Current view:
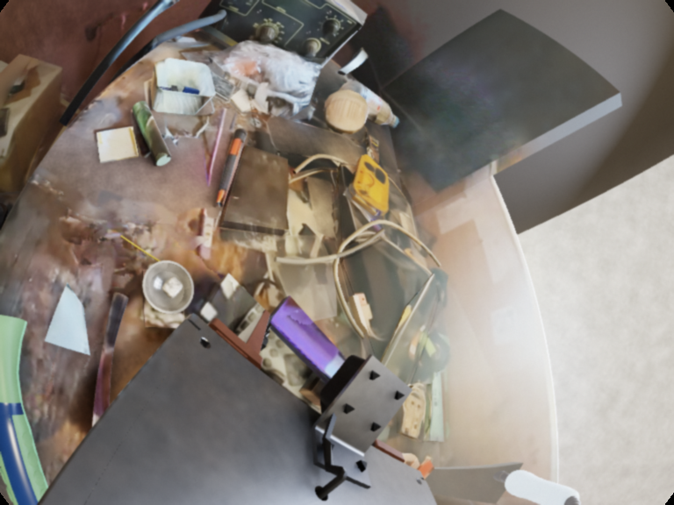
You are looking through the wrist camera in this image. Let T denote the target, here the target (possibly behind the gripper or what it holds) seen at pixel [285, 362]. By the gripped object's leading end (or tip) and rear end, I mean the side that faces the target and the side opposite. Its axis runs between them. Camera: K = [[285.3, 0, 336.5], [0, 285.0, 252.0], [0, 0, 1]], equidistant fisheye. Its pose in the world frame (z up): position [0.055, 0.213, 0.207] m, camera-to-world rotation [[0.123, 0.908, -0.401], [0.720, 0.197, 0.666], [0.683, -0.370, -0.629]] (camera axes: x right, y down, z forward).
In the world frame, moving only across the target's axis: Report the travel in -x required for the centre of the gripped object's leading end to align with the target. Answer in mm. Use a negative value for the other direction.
-11
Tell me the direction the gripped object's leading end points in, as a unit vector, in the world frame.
[-0.01, 0.09, -1.00]
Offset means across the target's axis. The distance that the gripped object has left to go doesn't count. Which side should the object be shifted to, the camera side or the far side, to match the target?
The camera side, 4 mm.
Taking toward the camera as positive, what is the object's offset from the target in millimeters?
-4 mm
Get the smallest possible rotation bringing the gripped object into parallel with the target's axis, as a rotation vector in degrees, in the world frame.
[-5, -1, 0]
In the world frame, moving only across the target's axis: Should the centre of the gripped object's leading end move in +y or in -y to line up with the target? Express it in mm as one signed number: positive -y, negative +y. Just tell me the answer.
+3
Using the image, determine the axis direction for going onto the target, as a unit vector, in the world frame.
[0.00, 0.00, -1.00]
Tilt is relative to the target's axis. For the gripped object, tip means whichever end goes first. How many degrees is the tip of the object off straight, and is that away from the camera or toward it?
5°, away from the camera
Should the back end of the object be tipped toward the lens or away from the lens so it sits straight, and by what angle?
Away from the lens, 5°
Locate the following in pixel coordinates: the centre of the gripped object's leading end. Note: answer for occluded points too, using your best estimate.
(306, 344)
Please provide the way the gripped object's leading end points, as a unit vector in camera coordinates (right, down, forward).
[-0.62, 0.37, 0.69]
